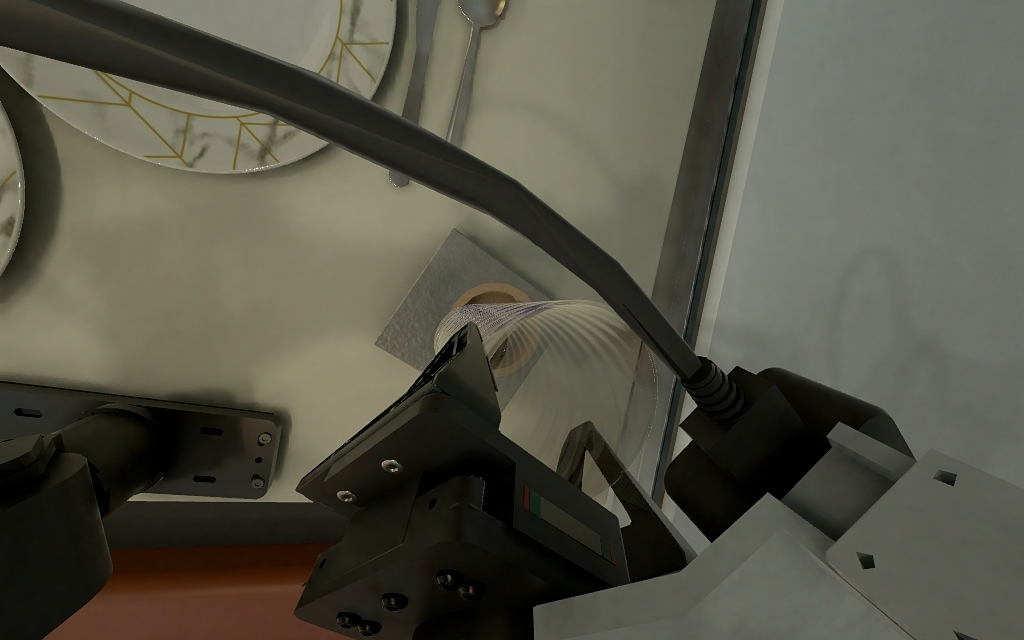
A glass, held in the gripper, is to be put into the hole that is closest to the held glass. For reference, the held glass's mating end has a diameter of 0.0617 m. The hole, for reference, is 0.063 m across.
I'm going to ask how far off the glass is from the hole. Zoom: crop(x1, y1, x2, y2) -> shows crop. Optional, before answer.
crop(280, 220, 590, 530)
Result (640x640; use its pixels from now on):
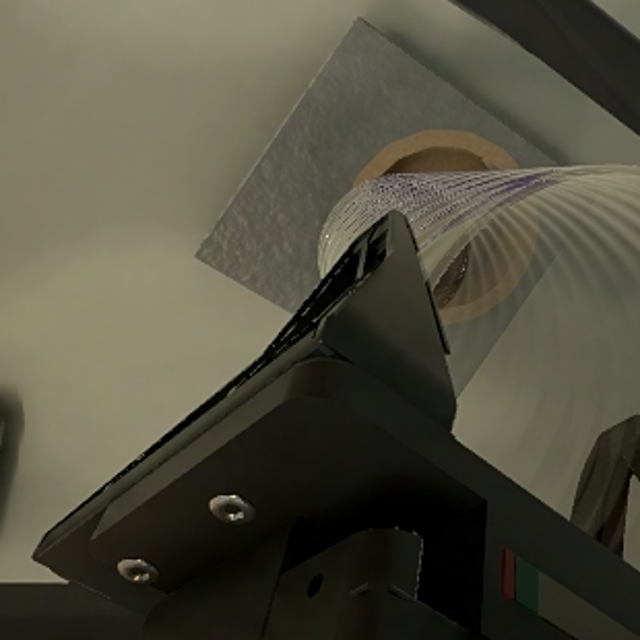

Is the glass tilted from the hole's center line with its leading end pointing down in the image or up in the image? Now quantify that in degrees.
2° down

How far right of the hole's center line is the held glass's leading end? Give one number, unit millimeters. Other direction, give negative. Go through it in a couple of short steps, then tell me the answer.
Leading end at [395, 251], hole at [442, 229]
Gap along the axis ≈ 7.0 mm
Pushed straight in, it lands at [393, 247]
Its miss has a component of 49.3 px left
Scale that way ≈ 2.63 px/mm
Offset = 49.3 / 2.63 = 18.7 mm
Answer: -18.7

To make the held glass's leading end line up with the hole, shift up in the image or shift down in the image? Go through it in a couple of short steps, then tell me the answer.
Leading end at [395, 251], hole at [442, 229]
Gap along the axis ≈ 7.0 mm
Pushed straight in, it lands at [393, 247]
Its miss has a component of 15.6 px down in the image
Scale that way ≈ 2.59 px/mm
Offset = 15.6 / 2.59 = 6.0 mm
Answer: Up

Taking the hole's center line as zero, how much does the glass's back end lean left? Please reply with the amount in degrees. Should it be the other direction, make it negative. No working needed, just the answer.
-8

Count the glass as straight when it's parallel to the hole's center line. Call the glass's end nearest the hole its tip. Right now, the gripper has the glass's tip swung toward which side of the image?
Left

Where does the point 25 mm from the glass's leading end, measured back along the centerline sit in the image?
[415, 264]

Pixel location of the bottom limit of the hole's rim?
[443, 309]

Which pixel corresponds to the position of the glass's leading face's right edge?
[468, 245]

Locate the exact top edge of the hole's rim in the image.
[441, 146]

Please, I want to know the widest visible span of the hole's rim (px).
166

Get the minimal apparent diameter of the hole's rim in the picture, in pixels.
158

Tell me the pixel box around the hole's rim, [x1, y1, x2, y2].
[359, 147, 521, 309]

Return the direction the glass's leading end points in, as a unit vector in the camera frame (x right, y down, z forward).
[-0.37, -0.12, 0.92]

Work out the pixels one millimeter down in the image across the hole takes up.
2.6

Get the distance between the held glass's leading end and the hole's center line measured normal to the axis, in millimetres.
19.7
